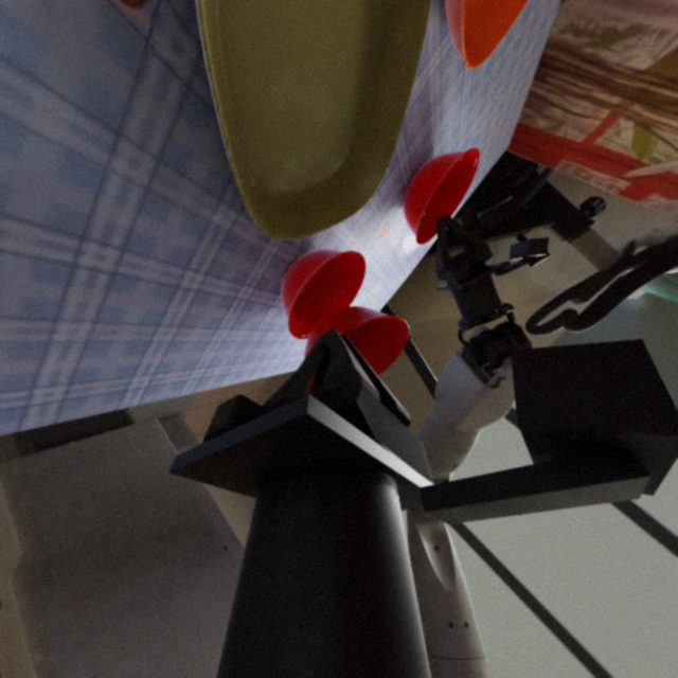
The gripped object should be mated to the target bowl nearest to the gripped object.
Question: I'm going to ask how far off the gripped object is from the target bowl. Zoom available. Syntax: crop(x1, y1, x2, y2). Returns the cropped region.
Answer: crop(240, 220, 420, 400)
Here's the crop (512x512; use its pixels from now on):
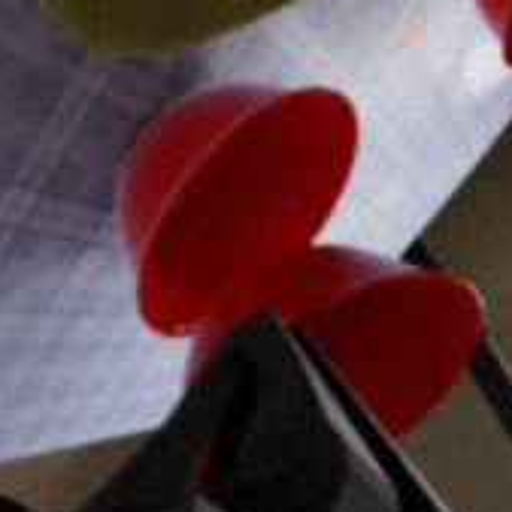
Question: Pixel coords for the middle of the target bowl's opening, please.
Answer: [257, 225]
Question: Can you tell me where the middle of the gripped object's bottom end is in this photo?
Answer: [271, 307]
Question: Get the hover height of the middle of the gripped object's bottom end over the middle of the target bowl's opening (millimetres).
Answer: 27 mm
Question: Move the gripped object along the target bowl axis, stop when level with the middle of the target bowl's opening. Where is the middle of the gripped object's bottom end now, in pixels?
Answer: [220, 262]
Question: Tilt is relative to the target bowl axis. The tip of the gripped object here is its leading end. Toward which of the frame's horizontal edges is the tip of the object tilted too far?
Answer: Toward the top edge
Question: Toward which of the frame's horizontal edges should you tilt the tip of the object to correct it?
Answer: Toward the bottom edge
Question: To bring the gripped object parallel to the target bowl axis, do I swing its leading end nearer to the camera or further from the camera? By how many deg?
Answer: nearer, 16.7°
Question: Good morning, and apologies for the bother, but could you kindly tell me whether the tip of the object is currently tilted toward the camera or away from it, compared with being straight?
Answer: Away
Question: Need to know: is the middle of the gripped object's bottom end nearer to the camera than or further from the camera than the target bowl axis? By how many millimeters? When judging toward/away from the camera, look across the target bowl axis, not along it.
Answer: Can't tell exactly from this view: probably between 7 mm nearer and 4 mm further. A closer look or another angle would help.
